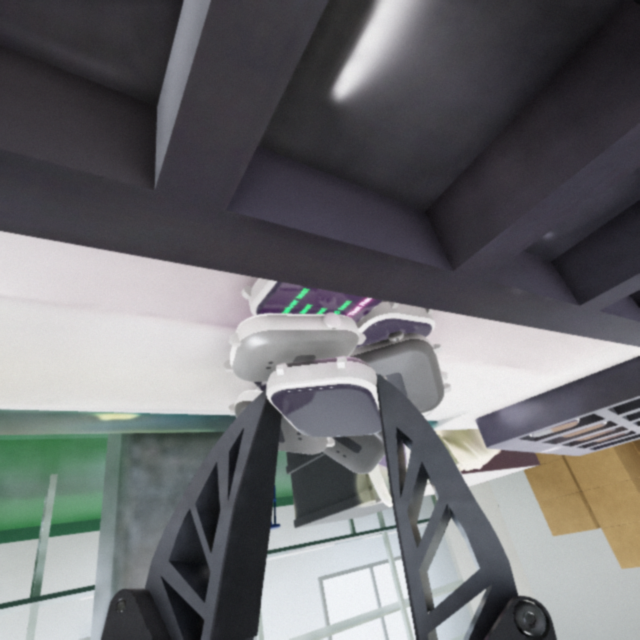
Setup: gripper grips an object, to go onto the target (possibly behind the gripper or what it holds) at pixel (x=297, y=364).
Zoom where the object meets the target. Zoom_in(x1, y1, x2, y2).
zoom_in(200, 240, 500, 540)
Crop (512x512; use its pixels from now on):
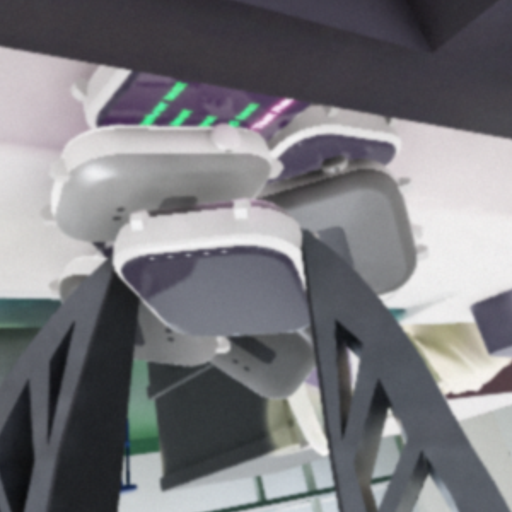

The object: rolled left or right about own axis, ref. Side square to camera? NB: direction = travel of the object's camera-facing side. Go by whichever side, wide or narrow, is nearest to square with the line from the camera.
left

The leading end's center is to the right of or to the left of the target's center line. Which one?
right

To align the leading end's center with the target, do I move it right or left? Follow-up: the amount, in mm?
10.9 mm left

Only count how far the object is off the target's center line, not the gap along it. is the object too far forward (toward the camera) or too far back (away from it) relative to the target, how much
too far back, 2.7 mm

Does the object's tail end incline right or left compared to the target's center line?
left

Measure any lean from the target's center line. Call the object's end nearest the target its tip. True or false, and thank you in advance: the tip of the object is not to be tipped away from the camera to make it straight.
True

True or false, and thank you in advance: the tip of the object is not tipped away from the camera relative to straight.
False

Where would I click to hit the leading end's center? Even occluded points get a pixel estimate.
(225, 247)

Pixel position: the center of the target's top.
(166, 213)

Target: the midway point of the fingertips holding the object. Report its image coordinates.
(222, 261)

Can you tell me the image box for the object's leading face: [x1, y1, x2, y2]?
[115, 188, 319, 291]

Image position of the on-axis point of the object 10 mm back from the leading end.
(224, 291)

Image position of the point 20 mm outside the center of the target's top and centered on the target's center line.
(182, 303)

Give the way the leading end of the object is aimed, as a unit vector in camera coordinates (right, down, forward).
[0.05, -0.81, 0.59]

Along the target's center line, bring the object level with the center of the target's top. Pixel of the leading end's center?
(216, 207)

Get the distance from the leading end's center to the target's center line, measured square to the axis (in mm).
11.2
